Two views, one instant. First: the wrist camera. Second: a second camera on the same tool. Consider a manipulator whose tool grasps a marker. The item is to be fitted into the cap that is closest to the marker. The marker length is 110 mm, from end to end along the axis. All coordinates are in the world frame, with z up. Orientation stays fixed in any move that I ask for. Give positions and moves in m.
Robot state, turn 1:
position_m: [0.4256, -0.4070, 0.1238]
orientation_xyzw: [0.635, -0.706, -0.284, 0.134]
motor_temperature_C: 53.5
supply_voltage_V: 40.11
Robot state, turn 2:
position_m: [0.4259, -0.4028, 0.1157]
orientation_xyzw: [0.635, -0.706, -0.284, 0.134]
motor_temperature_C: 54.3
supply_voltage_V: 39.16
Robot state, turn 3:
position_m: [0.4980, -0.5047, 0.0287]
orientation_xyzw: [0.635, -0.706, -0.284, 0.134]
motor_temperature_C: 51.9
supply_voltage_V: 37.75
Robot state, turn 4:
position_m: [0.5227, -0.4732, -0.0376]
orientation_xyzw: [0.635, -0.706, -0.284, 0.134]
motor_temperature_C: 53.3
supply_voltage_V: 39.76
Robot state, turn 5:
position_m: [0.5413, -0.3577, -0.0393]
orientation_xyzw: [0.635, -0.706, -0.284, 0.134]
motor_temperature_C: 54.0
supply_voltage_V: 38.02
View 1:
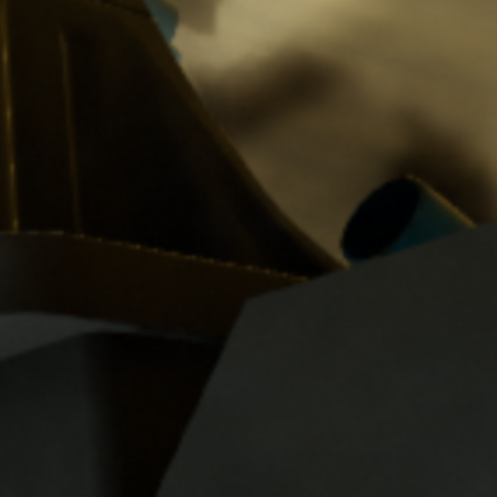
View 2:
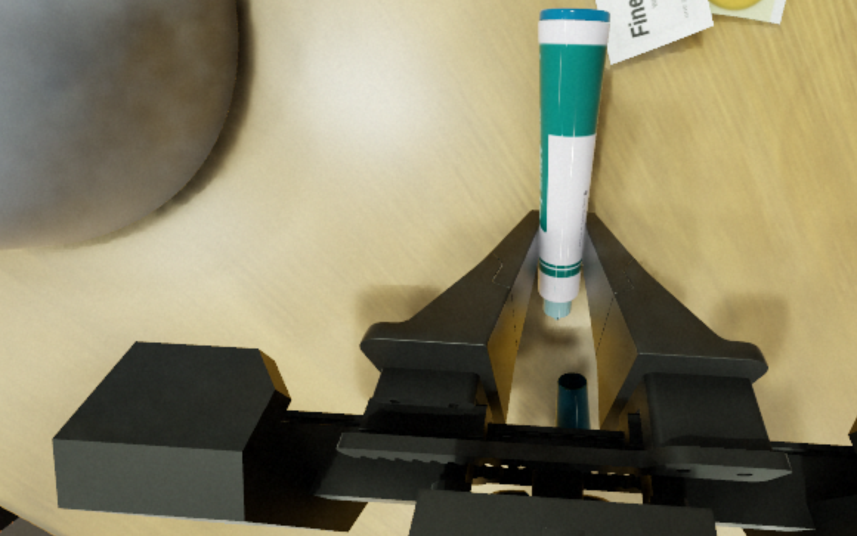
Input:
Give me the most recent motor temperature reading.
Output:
54.0 C
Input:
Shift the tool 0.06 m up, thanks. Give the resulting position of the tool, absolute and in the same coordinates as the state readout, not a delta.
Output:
[0.5413, -0.3577, 0.0207]
